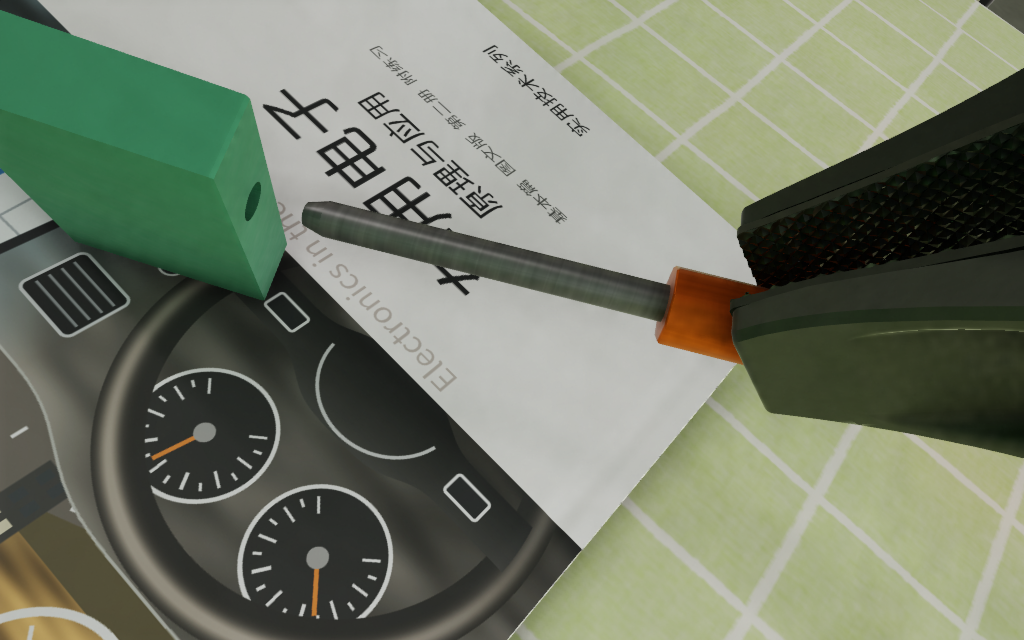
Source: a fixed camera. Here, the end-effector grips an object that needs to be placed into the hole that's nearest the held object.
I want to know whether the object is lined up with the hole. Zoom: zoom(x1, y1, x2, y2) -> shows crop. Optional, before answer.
zoom(190, 60, 500, 370)
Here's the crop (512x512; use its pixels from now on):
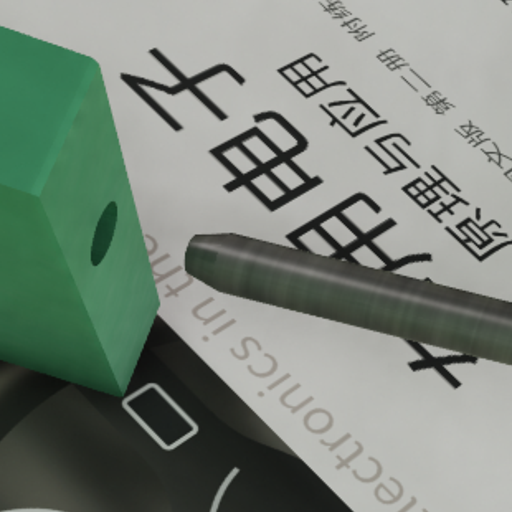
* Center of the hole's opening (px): (104, 233)
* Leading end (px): (193, 254)
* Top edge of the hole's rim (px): (114, 201)
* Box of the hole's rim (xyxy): [90, 201, 117, 265]
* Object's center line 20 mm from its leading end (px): (385, 302)
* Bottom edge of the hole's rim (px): (94, 266)
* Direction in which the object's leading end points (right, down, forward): [-0.97, -0.25, 0.08]
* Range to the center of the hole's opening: 12.5 cm
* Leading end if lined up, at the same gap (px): (193, 262)
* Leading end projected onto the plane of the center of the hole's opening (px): (102, 224)
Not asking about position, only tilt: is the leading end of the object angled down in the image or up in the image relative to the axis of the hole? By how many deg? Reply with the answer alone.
4° down
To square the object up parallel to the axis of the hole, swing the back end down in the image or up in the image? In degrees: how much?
4° down
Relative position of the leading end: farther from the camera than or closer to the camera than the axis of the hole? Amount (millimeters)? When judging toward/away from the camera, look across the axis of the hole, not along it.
1.5 mm closer
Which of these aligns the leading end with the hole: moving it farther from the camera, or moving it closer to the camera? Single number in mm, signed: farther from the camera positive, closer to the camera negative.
1.5
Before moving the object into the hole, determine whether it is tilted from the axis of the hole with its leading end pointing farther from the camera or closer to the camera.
Farther
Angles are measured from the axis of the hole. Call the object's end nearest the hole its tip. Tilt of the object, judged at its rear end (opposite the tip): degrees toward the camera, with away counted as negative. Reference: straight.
11°
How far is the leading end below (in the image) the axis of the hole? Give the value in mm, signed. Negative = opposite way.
-0.8
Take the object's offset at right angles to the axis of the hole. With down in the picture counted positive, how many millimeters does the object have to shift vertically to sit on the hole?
0.8 mm
